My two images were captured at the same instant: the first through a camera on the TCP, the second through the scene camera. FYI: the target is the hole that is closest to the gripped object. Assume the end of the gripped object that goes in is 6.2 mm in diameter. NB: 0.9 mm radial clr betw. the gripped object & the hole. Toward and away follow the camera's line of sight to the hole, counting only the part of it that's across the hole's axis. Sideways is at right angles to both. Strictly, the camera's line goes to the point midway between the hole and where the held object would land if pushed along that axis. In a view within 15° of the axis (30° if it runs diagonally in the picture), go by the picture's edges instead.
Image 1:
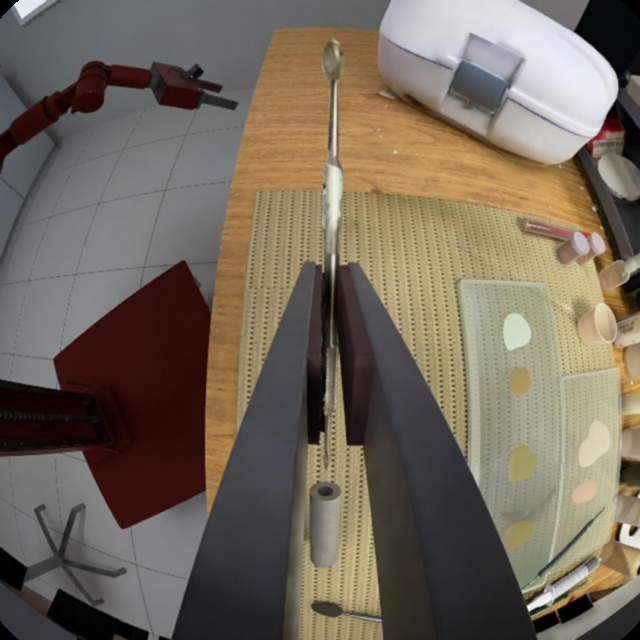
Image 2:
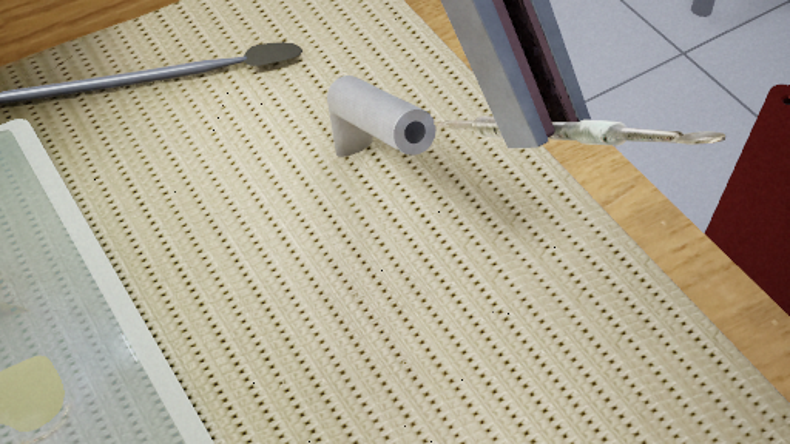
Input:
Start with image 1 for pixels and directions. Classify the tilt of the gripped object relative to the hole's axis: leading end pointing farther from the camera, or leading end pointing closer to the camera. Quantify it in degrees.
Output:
12° farther
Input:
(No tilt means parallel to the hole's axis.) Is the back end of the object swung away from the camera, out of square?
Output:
No
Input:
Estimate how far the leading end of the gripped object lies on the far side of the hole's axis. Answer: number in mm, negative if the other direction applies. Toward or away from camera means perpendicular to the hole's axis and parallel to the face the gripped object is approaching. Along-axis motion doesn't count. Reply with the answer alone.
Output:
-8
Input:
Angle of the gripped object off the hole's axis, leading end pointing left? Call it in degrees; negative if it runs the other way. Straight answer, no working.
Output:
0
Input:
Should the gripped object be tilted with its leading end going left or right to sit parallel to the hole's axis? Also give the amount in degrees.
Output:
0°
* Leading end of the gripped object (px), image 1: [325, 470]
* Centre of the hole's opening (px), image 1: [325, 491]
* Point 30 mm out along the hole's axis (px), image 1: [326, 444]
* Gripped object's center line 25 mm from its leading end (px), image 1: [327, 432]
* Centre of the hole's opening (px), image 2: [415, 132]
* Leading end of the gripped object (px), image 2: [434, 123]
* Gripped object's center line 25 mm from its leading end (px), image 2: [464, 125]
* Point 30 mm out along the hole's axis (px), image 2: [454, 152]
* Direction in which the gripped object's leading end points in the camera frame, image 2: [-0.34, -0.09, 0.94]
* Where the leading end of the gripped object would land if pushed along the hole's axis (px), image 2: [408, 110]
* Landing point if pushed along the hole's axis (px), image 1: [325, 501]
